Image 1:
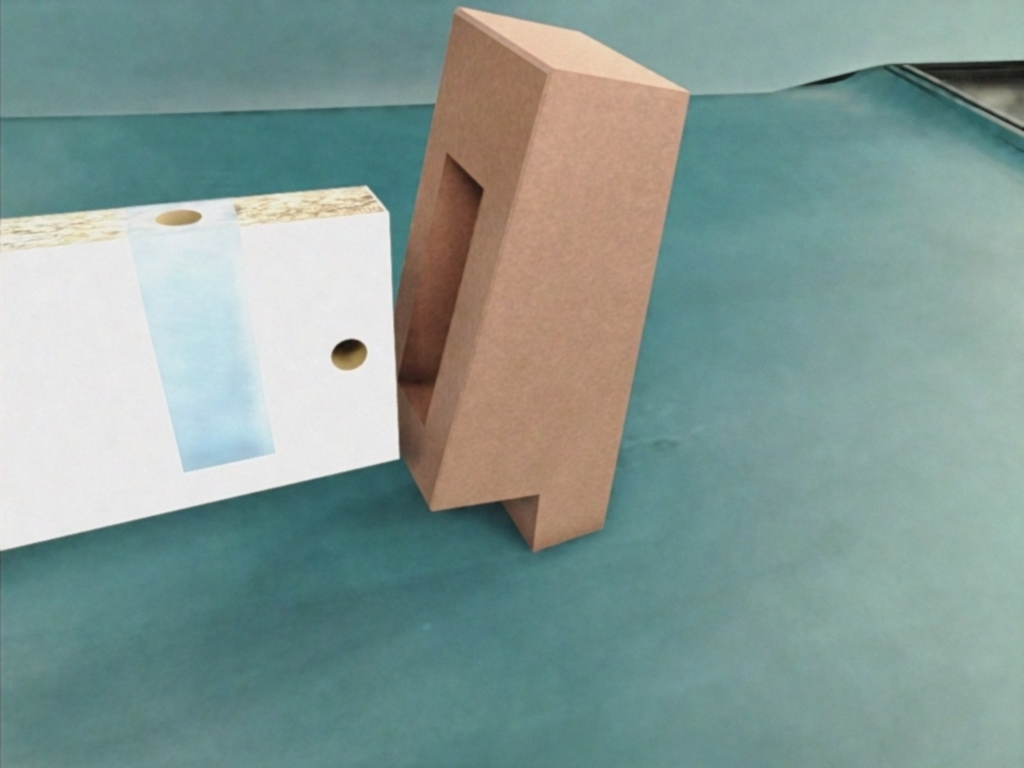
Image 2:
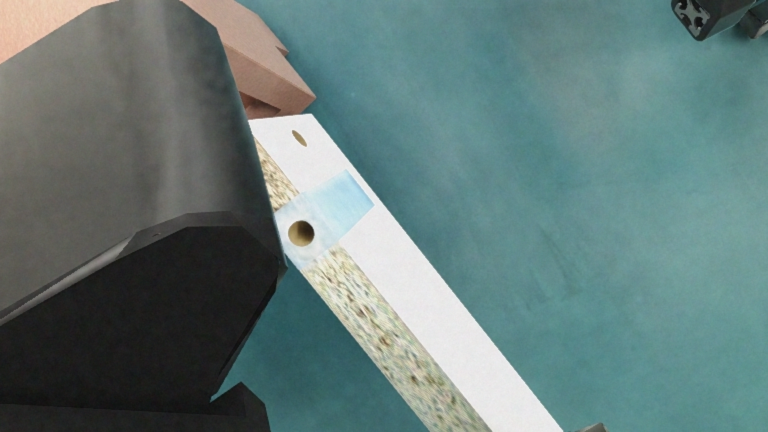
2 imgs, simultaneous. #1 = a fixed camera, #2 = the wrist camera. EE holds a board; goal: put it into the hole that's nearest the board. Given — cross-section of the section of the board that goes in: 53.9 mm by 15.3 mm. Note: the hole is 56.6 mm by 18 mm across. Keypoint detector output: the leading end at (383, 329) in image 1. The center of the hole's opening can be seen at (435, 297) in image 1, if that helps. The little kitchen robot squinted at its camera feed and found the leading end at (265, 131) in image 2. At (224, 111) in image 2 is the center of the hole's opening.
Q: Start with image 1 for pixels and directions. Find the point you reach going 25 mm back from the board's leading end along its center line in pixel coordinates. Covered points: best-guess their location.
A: (255, 350)
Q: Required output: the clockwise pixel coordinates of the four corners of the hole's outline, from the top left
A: (446, 151), (484, 188), (424, 427), (397, 380)
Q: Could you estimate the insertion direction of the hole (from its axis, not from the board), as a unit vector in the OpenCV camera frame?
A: [0.86, -0.06, 0.51]
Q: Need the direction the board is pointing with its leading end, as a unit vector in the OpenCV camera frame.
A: [0.91, -0.19, 0.37]
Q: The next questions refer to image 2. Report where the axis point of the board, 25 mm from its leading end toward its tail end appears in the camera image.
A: (313, 191)
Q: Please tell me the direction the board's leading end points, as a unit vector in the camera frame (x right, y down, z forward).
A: [-0.62, -0.78, -0.06]
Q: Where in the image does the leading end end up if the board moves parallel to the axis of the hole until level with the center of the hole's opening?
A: (243, 102)
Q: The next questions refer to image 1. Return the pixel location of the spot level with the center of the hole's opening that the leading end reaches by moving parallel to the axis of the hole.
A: (441, 327)
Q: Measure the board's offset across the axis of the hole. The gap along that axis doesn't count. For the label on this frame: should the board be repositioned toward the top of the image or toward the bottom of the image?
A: Top
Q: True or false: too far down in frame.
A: True
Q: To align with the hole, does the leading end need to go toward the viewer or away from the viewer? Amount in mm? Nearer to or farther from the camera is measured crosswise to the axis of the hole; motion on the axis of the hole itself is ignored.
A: 2.9 mm away
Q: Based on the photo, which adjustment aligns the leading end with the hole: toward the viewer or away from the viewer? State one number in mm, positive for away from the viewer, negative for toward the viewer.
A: 2.9
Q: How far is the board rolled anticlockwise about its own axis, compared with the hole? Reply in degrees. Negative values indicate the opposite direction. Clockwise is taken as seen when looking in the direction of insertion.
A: 7
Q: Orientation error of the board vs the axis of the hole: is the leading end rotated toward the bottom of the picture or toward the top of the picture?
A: Up
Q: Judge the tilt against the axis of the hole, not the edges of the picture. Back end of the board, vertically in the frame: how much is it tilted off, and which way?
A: 8°, down
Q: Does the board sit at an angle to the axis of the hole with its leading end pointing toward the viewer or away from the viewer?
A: Toward
